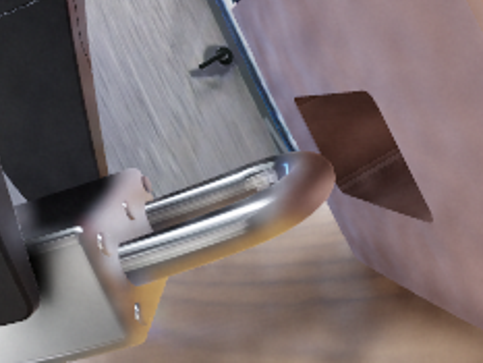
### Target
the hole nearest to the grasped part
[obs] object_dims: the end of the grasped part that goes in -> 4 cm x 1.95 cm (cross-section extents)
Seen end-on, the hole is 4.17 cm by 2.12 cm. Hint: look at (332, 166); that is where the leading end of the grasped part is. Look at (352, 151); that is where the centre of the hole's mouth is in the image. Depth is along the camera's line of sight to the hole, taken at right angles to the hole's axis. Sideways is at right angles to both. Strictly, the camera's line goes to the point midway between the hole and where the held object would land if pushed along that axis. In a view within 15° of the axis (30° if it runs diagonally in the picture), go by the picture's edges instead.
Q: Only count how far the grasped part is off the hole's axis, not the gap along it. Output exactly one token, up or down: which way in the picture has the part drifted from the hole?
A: down
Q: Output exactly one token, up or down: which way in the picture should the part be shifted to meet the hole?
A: up
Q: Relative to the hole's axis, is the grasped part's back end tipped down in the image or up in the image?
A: up
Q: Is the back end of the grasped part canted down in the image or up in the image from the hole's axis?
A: up
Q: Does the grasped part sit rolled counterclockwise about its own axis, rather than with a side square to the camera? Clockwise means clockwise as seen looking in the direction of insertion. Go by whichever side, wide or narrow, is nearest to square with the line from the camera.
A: no
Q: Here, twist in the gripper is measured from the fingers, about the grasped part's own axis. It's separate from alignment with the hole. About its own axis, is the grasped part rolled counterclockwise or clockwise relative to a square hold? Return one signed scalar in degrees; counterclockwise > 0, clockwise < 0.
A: -4
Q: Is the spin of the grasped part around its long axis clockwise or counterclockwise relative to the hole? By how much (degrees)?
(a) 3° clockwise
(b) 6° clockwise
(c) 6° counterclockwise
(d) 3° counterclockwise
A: a
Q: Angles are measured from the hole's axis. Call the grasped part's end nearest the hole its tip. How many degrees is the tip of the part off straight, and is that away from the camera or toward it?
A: 12°, toward the camera
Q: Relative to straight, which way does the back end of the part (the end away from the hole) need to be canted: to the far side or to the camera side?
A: Camera side
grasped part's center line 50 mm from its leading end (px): (52, 267)
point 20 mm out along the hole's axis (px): (240, 209)
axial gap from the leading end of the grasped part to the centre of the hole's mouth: 4 mm
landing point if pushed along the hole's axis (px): (354, 154)
